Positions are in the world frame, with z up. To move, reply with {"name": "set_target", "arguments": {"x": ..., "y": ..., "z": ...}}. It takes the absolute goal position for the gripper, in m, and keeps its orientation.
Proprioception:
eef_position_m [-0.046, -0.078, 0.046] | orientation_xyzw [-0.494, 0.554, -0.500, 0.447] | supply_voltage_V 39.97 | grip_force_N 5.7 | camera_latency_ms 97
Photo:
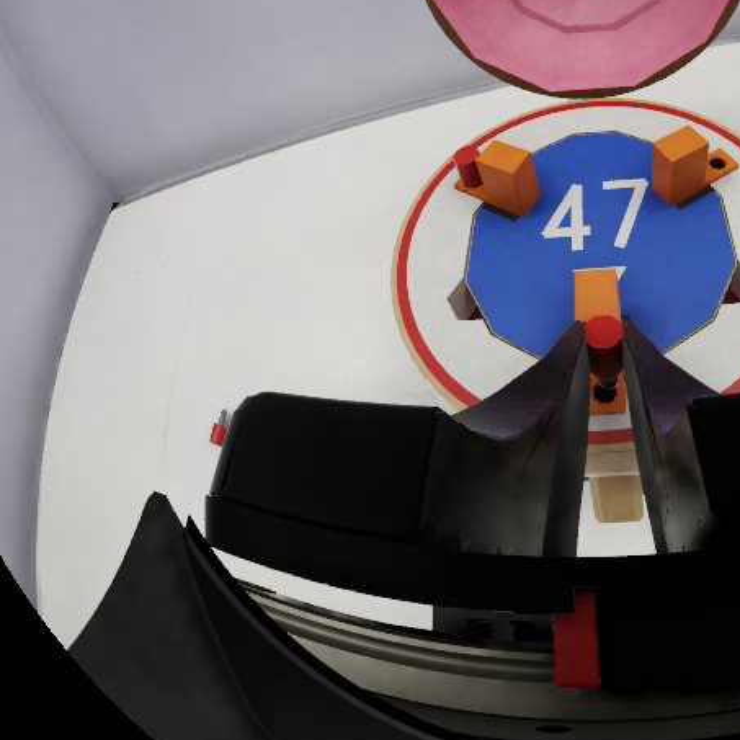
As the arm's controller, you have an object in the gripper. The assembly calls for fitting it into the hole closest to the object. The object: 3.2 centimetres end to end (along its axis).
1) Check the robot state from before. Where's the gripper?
[-0.046, -0.078, 0.046]
